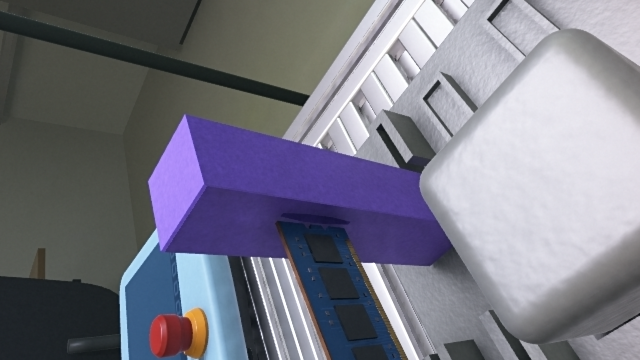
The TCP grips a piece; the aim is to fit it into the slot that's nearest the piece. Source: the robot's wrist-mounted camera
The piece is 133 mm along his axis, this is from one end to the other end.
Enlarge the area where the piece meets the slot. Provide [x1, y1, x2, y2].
[160, 130, 390, 360]
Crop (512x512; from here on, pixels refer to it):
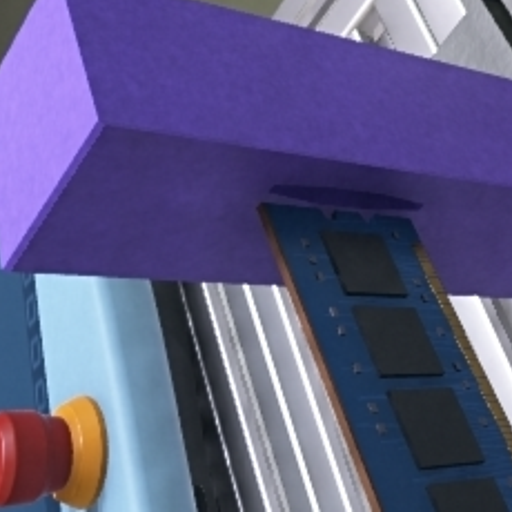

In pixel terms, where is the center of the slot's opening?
(350, 198)

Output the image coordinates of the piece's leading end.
(337, 213)

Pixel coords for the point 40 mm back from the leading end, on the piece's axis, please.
(440, 447)

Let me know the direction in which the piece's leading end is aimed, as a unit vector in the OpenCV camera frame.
[-0.35, -0.73, 0.59]

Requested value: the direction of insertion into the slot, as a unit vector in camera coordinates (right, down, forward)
[-0.35, -0.73, 0.59]

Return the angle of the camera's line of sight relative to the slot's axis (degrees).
58 degrees

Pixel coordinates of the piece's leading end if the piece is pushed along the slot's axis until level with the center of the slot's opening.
(334, 206)

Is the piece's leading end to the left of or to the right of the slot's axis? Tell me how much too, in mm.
Left, 3 mm

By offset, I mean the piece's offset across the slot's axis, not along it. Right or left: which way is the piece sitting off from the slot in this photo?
left
